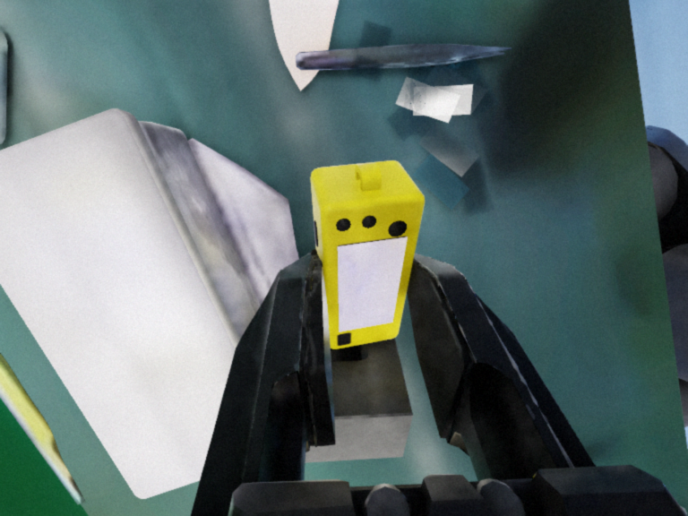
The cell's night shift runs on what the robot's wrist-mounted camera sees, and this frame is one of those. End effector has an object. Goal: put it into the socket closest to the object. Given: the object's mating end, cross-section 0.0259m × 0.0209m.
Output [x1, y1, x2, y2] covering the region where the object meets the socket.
[190, 90, 540, 440]
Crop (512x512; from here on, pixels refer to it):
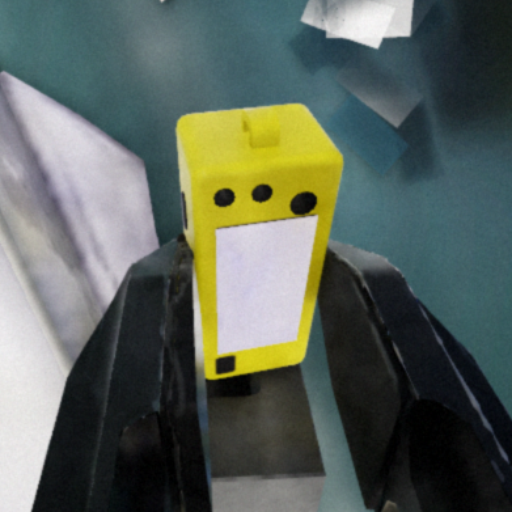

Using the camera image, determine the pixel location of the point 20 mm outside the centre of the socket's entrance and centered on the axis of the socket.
(202, 307)

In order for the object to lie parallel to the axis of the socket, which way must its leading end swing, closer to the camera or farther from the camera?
Closer

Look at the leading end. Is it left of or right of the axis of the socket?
Right

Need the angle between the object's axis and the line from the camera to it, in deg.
36°

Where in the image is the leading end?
(245, 341)

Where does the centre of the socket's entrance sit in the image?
(204, 361)

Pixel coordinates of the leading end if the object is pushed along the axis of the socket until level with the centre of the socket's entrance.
(244, 362)

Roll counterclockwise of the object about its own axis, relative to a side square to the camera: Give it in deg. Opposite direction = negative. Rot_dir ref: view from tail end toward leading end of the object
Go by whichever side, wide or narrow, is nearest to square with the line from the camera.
16

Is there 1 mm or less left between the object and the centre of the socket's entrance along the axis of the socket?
No

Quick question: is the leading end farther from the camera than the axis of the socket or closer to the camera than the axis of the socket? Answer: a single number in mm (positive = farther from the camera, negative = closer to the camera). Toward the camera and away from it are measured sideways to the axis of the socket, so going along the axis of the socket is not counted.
0

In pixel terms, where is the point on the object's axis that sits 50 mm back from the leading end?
(253, 182)

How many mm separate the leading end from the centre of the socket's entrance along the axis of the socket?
8 mm

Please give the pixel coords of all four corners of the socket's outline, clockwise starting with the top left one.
(154, 331), (252, 327), (261, 395), (148, 400)

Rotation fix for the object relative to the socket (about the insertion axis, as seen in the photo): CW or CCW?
CW

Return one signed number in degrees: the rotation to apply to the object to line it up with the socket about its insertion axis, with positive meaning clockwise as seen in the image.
9

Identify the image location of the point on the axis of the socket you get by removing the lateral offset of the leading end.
(203, 340)
